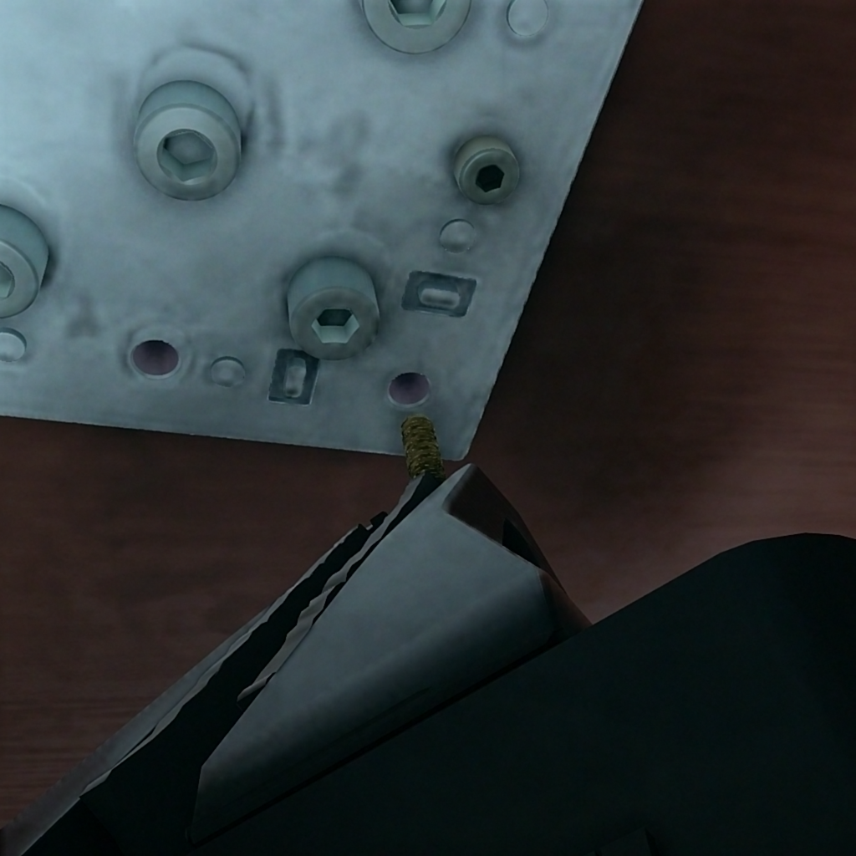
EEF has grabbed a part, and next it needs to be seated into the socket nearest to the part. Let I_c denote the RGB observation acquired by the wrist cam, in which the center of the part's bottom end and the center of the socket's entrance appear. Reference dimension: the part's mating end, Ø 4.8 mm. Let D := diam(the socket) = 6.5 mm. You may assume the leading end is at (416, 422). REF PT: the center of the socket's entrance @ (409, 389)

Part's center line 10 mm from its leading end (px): (426, 468)
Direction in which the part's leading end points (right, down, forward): [-0.15, -0.63, 0.76]
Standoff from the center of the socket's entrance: 12.7 mm
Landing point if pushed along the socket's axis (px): (404, 370)
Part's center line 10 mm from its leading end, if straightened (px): (426, 469)

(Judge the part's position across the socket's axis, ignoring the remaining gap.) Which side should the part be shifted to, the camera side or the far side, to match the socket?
The far side, 4.0 mm.

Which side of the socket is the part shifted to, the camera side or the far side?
The camera side, 4.0 mm.
